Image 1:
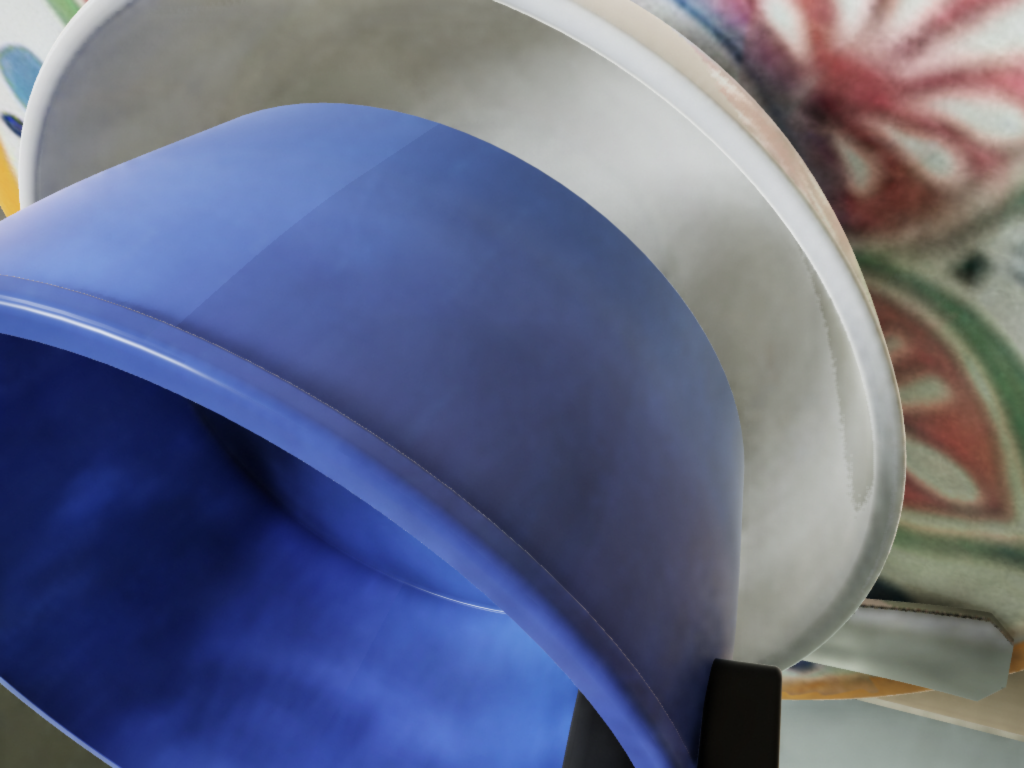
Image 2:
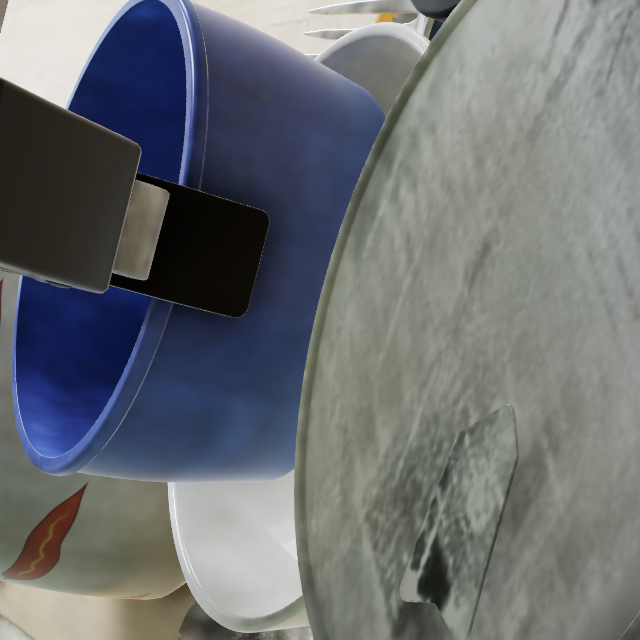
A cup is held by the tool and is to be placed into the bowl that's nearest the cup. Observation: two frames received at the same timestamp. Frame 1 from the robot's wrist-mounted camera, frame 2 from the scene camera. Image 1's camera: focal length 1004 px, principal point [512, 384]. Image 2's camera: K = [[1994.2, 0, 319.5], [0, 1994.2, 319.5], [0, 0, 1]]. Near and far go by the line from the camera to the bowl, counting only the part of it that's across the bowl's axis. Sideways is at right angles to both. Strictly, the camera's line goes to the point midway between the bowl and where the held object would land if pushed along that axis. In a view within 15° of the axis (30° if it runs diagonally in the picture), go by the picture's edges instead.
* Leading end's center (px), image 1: [424, 399]
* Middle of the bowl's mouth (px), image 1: [414, 414]
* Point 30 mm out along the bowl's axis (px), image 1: [314, 558]
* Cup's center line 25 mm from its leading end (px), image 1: [338, 527]
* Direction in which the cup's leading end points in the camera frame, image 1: [0.38, -0.64, 0.66]
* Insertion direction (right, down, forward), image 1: [0.39, -0.63, 0.68]
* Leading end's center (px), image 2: [300, 281]
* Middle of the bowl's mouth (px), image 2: [300, 320]
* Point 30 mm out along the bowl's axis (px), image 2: [182, 289]
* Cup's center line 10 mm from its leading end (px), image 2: [261, 271]
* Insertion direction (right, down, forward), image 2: [0.88, 0.23, 0.40]
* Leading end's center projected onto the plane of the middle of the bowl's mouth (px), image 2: [319, 286]
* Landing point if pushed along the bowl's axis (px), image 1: [439, 378]
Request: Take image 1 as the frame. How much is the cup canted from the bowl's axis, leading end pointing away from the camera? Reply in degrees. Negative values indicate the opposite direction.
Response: -0.8
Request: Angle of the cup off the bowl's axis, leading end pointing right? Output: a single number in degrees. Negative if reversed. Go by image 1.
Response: -0.6
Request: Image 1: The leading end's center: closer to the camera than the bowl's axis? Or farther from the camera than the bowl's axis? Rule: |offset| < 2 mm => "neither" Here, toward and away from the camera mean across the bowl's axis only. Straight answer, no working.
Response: Closer
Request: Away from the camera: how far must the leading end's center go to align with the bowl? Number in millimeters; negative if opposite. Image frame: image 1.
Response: 10.4
